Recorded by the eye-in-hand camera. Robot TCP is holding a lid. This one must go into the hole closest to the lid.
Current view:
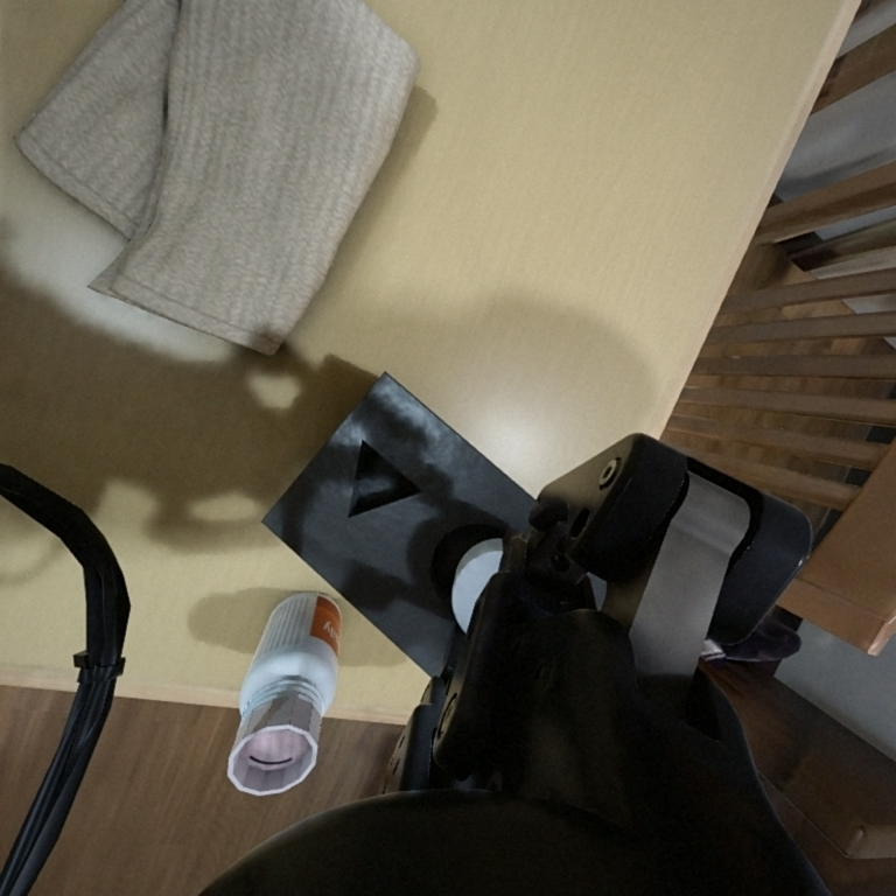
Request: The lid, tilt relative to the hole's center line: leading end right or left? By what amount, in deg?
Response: right, 2.2°
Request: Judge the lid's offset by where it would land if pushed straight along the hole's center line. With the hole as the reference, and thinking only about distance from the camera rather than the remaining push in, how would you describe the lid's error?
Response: Further from the camera than the target
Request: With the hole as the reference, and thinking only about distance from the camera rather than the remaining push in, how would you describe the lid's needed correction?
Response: Closer to the camera
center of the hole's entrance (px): (477, 571)
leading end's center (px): (501, 584)
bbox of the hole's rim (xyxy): [430, 523, 526, 619]
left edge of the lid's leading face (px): (455, 586)
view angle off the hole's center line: 20.9°
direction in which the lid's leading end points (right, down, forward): [0.12, -0.02, 0.99]
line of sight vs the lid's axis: 23.3°
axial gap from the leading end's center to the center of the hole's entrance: 6.7 mm
